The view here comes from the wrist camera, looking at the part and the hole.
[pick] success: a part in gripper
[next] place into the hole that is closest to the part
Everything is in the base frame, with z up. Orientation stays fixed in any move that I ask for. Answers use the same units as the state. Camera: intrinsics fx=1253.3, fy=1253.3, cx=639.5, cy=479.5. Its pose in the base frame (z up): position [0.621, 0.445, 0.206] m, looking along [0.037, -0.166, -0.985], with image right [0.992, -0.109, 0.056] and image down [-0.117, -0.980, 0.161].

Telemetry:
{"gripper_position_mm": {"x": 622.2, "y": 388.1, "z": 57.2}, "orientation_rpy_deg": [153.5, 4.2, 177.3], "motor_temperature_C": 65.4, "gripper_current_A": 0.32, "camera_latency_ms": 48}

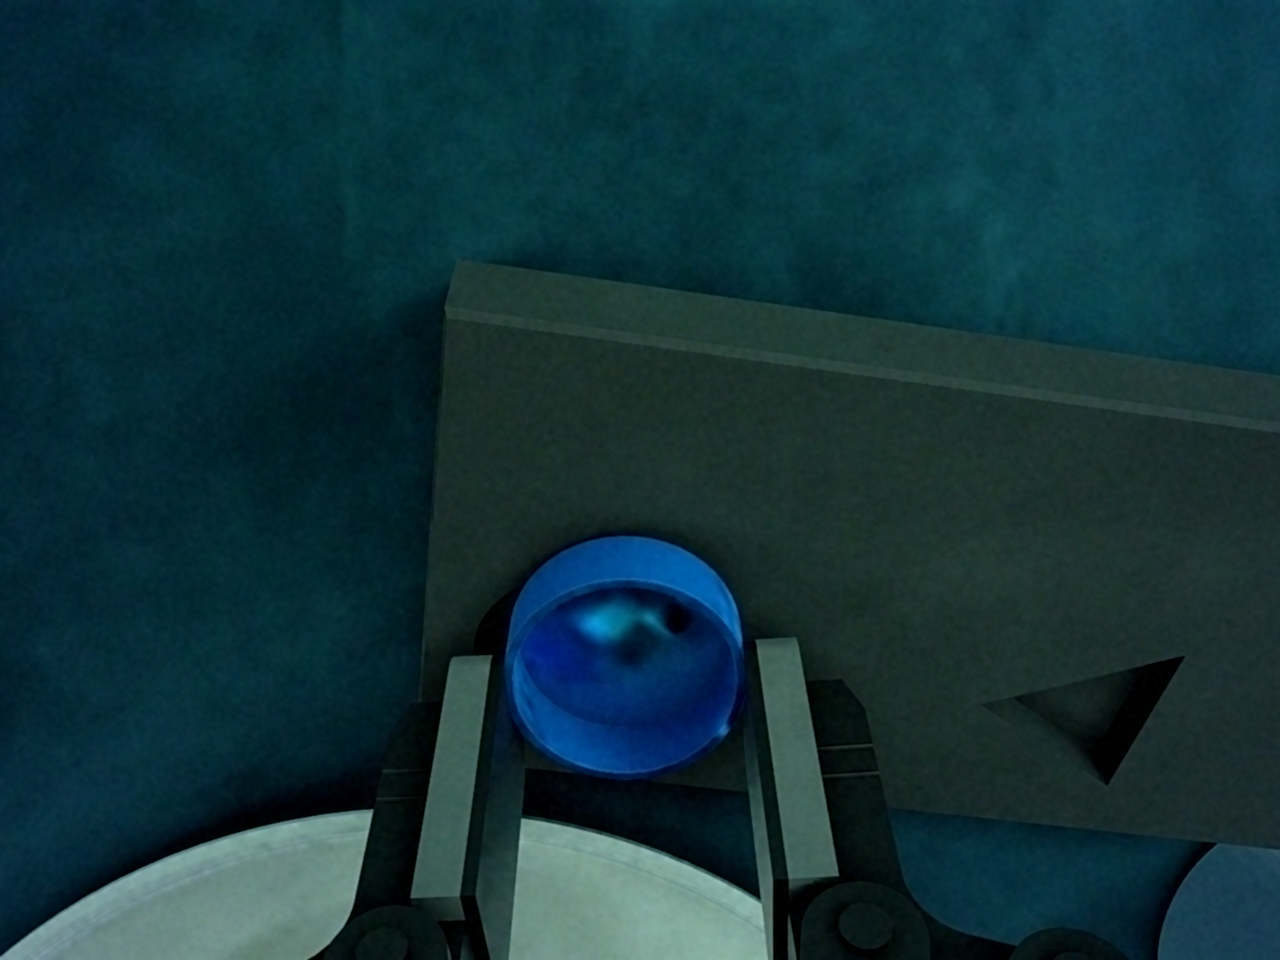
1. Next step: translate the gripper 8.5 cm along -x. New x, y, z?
{"x": 537.2, "y": 388.1, "z": 57.2}
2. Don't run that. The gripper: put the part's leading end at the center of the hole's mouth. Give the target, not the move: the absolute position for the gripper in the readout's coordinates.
{"x": 617.3, "y": 382.5, "z": 47.6}
